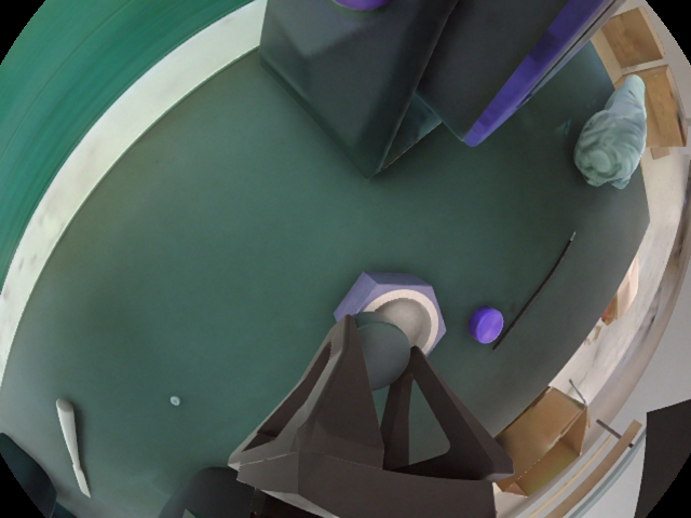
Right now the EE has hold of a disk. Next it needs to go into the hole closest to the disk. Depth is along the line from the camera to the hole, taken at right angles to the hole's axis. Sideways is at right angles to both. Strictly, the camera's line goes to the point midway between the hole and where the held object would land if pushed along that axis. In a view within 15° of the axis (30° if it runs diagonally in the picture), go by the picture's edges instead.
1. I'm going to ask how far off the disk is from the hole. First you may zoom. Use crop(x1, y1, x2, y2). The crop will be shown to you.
crop(230, 200, 450, 420)
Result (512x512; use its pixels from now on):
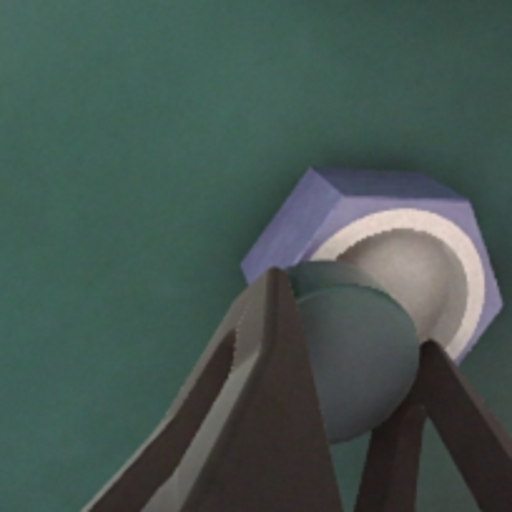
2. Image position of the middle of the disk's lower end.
(314, 339)
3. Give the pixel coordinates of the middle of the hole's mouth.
(391, 310)
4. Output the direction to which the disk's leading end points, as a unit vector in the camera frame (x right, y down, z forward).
[-0.20, -0.16, 0.97]
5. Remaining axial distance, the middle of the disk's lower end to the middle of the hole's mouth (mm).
1.1 mm
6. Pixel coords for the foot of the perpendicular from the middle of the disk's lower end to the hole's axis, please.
(393, 312)
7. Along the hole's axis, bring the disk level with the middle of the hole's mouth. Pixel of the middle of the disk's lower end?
(313, 337)
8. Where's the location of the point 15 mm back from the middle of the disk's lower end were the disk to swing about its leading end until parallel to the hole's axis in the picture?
(332, 373)
